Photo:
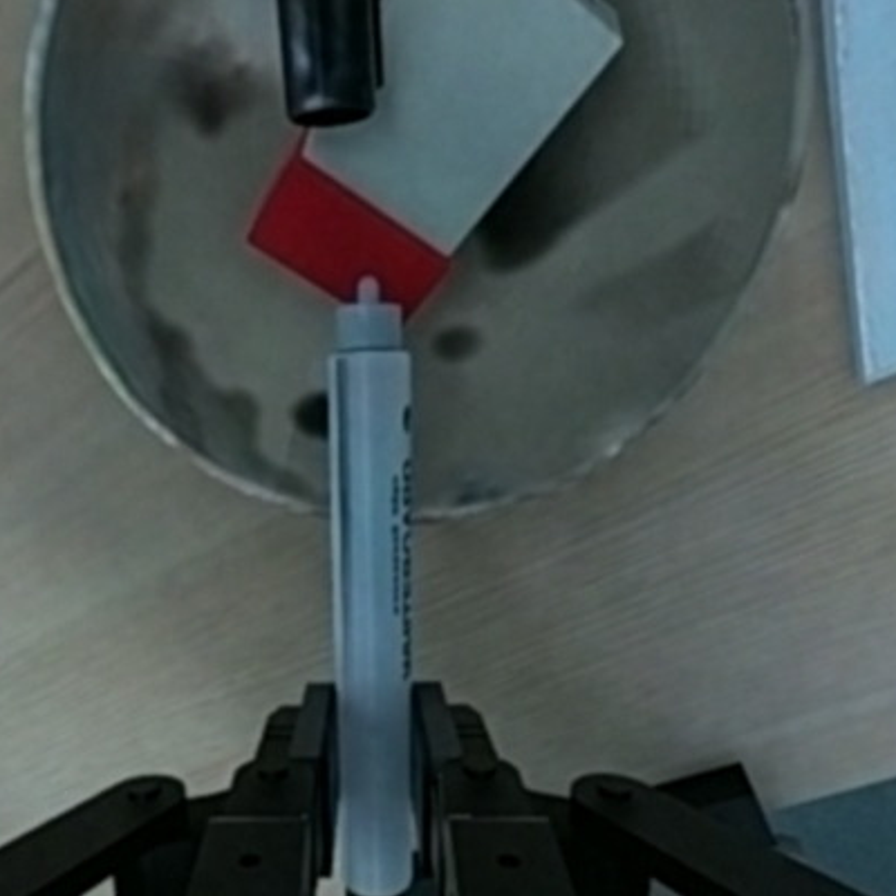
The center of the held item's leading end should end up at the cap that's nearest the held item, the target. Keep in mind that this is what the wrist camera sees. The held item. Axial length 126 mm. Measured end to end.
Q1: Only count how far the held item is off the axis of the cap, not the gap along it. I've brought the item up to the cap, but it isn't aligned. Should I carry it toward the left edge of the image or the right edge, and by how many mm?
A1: The left edge, 4 mm
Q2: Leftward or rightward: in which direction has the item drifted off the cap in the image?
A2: Rightward
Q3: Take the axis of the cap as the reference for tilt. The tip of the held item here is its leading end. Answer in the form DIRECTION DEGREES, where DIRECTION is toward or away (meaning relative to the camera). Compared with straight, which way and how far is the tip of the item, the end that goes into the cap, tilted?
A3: away 7
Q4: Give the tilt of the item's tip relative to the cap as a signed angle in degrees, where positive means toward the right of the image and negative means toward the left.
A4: +3°
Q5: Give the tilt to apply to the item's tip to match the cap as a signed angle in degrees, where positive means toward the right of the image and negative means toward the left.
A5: -3°
